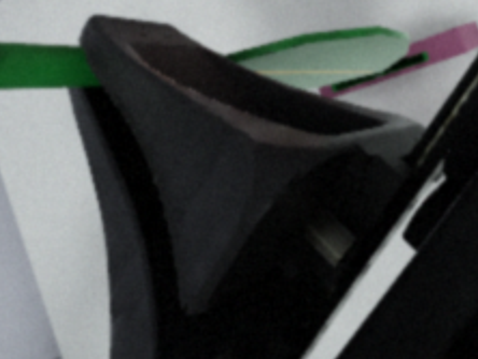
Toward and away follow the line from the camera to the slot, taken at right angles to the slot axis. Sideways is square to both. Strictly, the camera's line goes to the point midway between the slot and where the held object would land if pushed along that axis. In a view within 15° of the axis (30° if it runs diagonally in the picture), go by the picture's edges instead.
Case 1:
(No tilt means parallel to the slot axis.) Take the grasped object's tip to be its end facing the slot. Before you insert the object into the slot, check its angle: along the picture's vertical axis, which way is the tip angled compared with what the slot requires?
Down
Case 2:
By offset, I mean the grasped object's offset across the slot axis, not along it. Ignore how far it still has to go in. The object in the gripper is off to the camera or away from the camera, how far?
To the camera, 6.0 mm.
